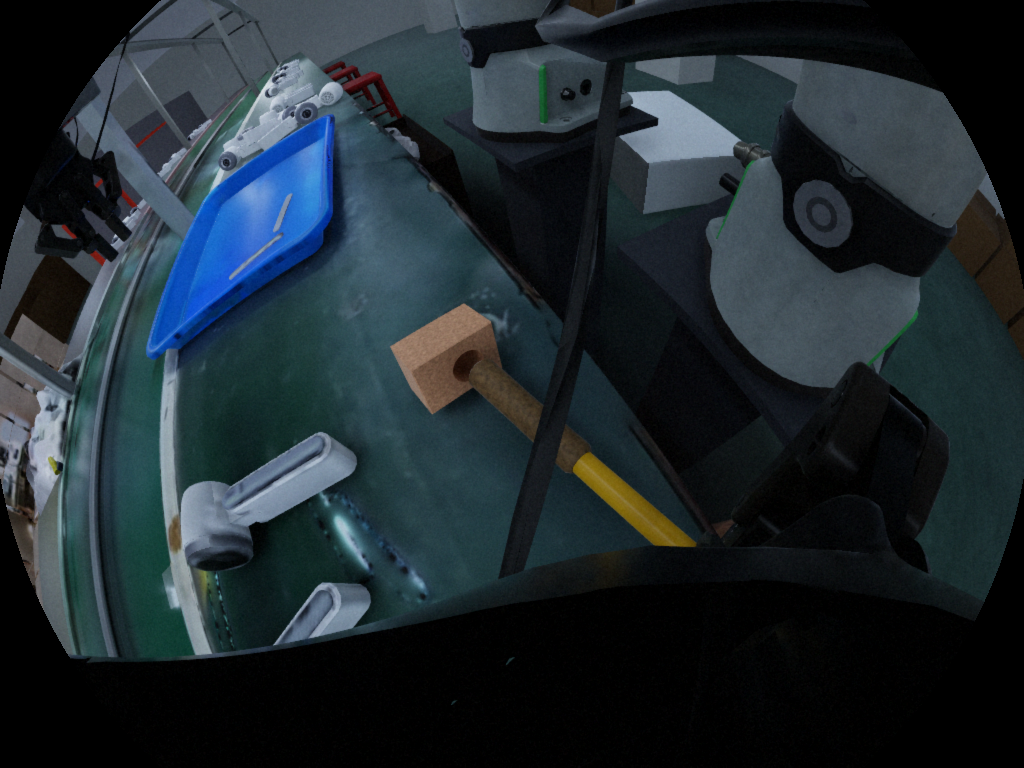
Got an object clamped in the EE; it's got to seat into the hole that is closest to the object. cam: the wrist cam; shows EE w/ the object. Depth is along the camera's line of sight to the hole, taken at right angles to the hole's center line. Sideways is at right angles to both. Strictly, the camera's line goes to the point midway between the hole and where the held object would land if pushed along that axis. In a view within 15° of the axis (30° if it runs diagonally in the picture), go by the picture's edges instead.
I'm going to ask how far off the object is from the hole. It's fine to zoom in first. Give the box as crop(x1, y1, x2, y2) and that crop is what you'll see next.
crop(440, 330, 560, 450)
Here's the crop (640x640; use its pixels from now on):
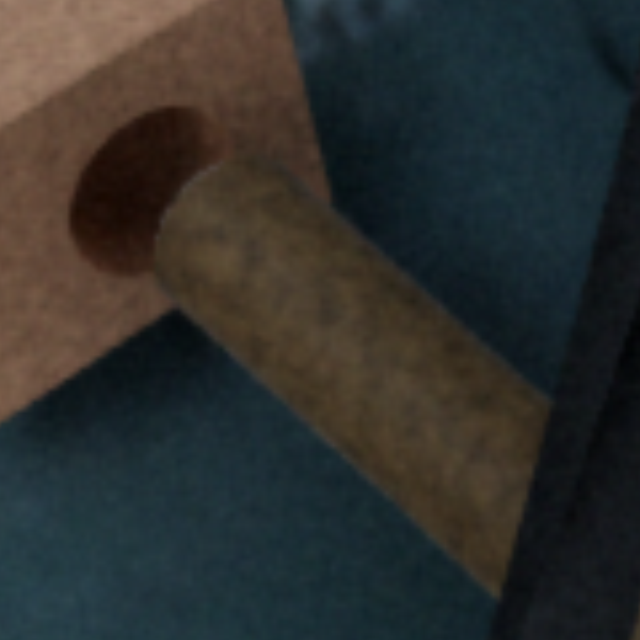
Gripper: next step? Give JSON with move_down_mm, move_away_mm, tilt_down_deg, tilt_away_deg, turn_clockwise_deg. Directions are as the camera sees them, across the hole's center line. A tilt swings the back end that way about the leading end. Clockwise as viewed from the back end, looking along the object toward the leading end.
{"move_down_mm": 2.1, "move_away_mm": -0.5, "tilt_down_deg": 0, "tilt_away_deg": -1, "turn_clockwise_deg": 0}
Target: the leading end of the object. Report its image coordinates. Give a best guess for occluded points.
(211, 219)
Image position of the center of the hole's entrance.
(153, 192)
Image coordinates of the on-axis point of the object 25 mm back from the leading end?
(350, 341)
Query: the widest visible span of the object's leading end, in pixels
150 px
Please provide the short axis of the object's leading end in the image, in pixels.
99 px
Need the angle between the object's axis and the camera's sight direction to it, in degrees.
48.4°
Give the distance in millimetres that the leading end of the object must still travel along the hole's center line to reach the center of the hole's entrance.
8.9 mm
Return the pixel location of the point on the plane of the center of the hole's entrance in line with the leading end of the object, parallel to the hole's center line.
(168, 181)
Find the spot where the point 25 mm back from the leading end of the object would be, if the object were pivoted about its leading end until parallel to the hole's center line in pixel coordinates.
(348, 339)
